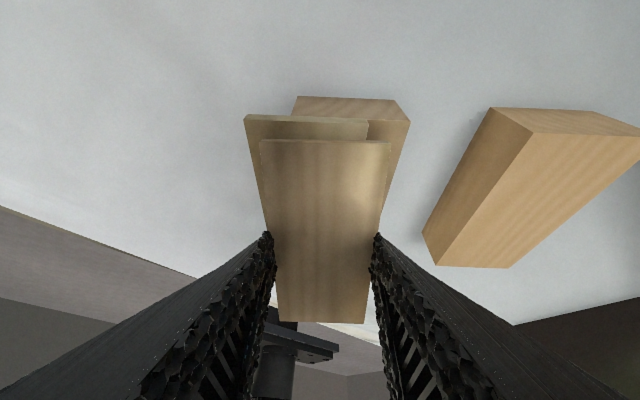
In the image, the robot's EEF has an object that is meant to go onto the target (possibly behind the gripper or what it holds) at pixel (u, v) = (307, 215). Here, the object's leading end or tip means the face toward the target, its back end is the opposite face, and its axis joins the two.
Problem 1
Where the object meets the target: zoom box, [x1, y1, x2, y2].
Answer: [160, 50, 510, 400]
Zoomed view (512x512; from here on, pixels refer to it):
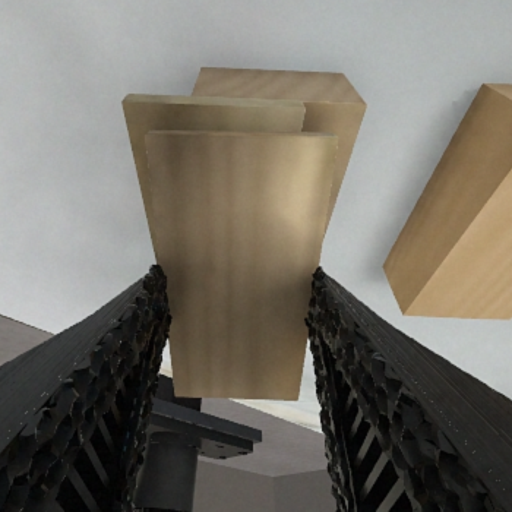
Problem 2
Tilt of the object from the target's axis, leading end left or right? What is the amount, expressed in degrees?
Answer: 1° right
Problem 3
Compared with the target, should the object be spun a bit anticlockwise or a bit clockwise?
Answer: clockwise
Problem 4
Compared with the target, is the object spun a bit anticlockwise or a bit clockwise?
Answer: anticlockwise
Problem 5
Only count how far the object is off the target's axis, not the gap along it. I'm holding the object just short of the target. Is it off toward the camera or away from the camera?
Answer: It's off away from the camera.
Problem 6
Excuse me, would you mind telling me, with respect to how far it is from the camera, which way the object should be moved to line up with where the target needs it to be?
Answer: Nearer the camera
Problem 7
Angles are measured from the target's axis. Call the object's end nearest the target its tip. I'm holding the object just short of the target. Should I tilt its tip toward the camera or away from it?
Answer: Toward the camera.
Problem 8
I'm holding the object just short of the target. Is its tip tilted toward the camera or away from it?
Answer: Away from the camera.
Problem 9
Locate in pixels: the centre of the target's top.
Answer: (215, 241)
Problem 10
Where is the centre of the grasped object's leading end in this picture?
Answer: (238, 285)
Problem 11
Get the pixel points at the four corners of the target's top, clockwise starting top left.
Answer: (118, 100), (307, 108), (267, 317), (166, 313)
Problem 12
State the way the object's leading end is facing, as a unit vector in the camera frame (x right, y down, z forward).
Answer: [0.03, -0.43, 0.90]
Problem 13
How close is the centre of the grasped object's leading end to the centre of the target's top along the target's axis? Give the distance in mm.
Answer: 15.9 mm
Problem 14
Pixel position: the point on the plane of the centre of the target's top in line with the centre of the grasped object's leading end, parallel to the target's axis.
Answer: (239, 249)
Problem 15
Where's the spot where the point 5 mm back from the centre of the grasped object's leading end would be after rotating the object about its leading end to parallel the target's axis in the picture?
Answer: (238, 298)
